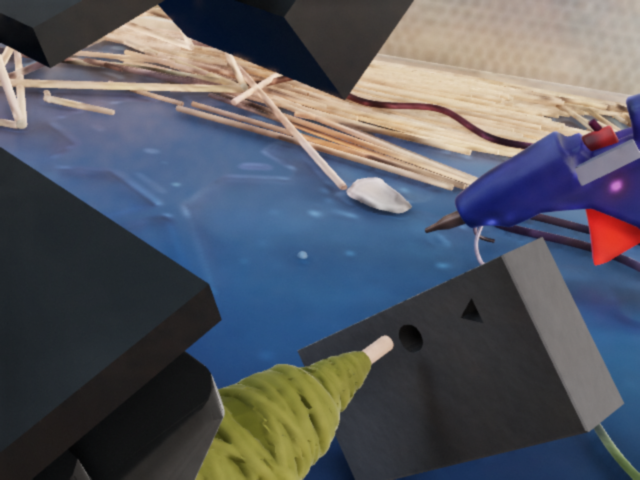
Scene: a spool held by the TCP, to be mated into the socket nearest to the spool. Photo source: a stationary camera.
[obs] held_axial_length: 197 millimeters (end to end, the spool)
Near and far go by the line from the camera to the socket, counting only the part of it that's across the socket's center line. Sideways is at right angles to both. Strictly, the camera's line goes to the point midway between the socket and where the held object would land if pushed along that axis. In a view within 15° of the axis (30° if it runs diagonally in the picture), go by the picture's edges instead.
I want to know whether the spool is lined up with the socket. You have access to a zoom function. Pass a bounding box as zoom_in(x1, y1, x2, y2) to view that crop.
zoom_in(310, 290, 470, 450)
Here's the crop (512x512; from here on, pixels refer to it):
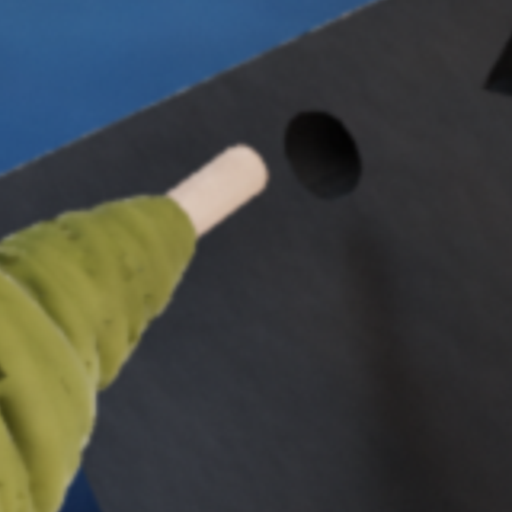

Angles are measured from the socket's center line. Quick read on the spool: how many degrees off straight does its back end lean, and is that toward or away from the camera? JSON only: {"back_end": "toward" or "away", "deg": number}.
{"back_end": "away", "deg": 8}

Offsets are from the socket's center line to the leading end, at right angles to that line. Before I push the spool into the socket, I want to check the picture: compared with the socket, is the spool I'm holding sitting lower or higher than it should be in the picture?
higher

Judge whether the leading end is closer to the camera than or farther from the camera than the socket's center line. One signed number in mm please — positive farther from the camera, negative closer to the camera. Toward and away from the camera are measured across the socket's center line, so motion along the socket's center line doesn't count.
-2.3

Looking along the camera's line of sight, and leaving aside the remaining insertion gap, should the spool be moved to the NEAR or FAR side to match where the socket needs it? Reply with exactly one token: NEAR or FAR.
FAR

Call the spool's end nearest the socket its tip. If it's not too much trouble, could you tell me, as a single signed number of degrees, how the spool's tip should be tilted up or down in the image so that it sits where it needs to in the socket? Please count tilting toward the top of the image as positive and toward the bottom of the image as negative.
-8°
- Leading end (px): (251, 165)
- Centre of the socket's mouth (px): (322, 154)
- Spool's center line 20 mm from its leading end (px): (86, 285)
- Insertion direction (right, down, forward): [0.69, -0.23, 0.68]
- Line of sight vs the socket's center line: 44°
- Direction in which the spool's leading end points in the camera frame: [0.70, -0.41, 0.59]
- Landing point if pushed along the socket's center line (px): (329, 126)
